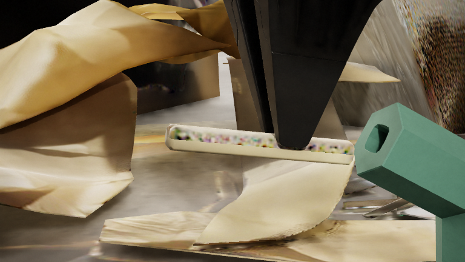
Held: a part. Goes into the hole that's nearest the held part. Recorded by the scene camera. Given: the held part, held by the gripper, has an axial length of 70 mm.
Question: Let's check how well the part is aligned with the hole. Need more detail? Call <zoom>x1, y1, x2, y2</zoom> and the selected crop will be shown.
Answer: <zoom>250, 30, 430, 210</zoom>
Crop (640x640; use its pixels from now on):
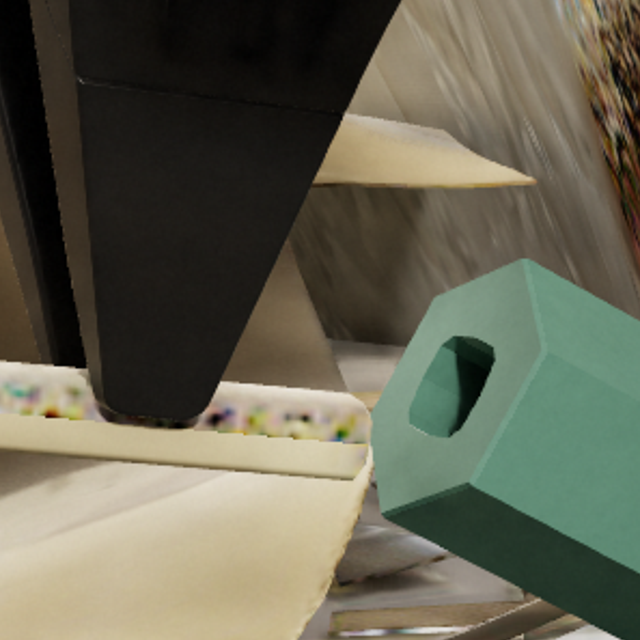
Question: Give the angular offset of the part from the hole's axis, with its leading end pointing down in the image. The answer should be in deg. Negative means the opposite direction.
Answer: -20
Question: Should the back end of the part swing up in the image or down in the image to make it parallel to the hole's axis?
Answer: Up
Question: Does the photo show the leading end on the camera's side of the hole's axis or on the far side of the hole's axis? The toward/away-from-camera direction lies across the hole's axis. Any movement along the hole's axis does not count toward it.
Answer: Far side
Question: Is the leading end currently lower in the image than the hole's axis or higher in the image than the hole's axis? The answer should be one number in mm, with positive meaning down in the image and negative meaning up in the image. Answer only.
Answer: 9.5
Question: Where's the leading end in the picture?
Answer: (354, 437)
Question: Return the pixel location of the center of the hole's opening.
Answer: (451, 386)
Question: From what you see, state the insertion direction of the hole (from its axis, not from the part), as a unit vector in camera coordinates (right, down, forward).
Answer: [0.84, 0.43, 0.33]
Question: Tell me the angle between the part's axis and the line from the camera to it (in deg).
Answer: 64°
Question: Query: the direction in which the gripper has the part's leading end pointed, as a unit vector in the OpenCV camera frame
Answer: [0.94, 0.09, 0.32]
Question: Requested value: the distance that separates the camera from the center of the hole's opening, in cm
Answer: 33.7 cm
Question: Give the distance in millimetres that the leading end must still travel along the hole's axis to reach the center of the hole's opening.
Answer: 5.8 mm
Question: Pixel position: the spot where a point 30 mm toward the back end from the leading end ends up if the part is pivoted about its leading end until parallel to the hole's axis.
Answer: (119, 314)
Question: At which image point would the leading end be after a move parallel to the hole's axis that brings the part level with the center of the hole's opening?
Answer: (397, 460)
